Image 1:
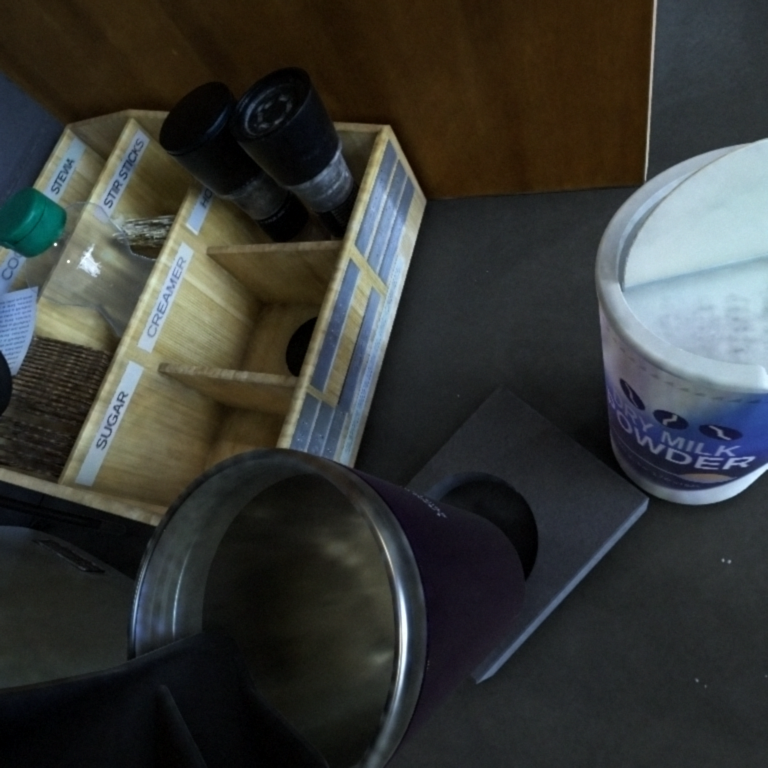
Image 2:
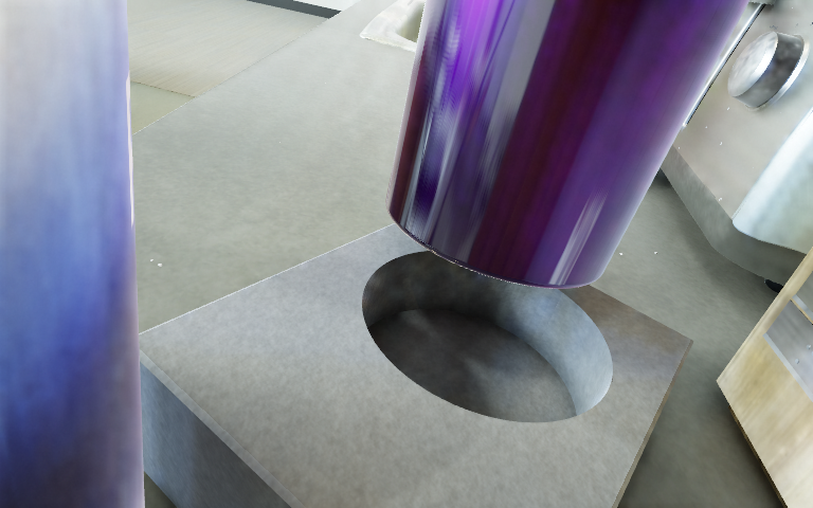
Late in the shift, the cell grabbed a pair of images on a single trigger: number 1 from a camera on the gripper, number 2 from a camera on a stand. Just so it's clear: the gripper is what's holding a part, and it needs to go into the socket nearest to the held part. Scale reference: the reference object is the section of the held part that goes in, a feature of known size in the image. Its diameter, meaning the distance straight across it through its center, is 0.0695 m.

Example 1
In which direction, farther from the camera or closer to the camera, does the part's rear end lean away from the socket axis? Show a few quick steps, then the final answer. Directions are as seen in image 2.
If it were straight, the part would be seen about 64° from end-on
It's seen about 70° from end-on
Its rear end leans 70 - 64 = 6° farther from the camera, so its leading end points closer to the camera
Answer: farther

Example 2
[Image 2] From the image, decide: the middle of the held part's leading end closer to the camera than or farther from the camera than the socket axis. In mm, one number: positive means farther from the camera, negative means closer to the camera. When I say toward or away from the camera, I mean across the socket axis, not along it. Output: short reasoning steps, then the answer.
Image 2: leading end at [492, 232], socket at [487, 320]
Image 1: leading end at [458, 579], socket at [470, 536]
Let g be the gap along the axis, d the offset away from image 2's camera, and s the offset to the right in image 2
s ≈ -7.4 mm
In image 2 it looks 25.3 mm out along the axis: 0.82 g + 0.57 d + 0.02 s = 25.3
In image 1 it looks 22.2 mm across the axis (down is positive): 1.0 d - 0.04 s = 22.2
Solving: g = 15.8 mm, d = 21.9 mm
Answer: 21.9

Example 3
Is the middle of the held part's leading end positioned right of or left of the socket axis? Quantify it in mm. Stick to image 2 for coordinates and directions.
left, 7.4 mm
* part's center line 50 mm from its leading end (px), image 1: [420, 587]
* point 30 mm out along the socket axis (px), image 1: [455, 529]
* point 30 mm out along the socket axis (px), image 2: [522, 229]
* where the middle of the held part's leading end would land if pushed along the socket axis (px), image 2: [477, 274]
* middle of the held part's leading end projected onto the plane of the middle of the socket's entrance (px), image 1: [466, 580]
